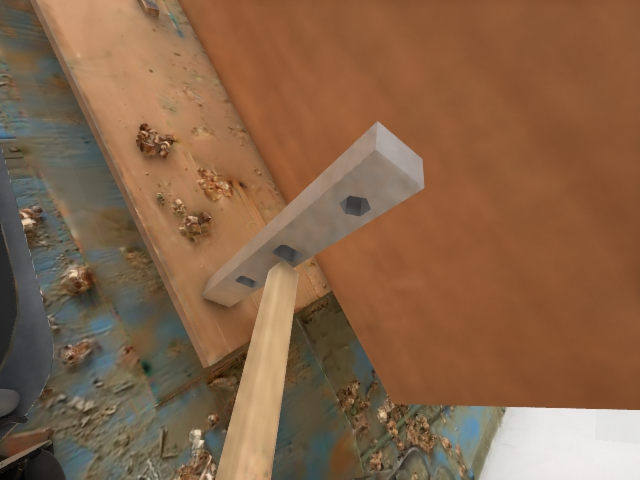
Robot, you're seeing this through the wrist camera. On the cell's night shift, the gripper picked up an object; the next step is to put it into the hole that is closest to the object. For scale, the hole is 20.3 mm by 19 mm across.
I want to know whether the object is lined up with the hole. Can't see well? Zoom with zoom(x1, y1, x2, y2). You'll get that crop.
zoom(200, 220, 350, 370)
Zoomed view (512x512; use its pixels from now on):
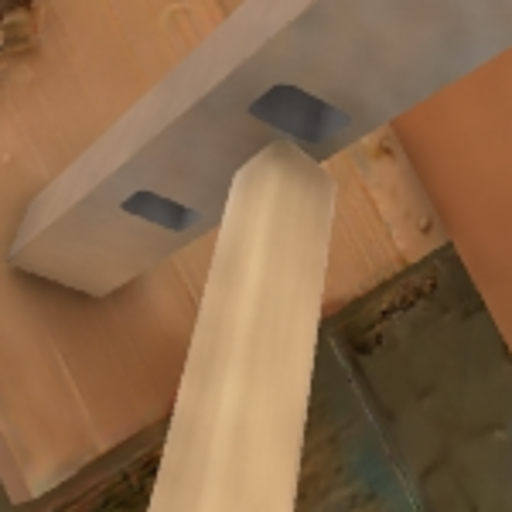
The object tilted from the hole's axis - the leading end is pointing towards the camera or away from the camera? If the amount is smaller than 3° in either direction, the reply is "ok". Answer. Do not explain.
Away
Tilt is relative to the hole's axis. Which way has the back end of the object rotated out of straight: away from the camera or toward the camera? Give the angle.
Toward the camera, 24.4°
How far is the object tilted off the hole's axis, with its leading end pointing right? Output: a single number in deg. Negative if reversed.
-2.2
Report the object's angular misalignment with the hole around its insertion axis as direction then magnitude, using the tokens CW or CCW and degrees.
CW 8.1
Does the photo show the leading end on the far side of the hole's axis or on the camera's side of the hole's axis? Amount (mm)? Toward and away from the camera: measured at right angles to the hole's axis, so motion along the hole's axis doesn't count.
10.6 mm to the far side
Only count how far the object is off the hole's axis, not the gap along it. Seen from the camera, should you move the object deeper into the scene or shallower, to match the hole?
Shallower
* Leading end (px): (286, 173)
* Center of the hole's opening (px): (299, 114)
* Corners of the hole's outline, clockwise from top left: (241, 110), (281, 79), (358, 118), (315, 146)
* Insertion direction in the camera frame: [0.15, -0.81, 0.56]
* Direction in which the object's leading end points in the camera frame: [0.01, -0.53, 0.85]
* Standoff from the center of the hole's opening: 10.0 mm
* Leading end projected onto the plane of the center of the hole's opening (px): (296, 137)
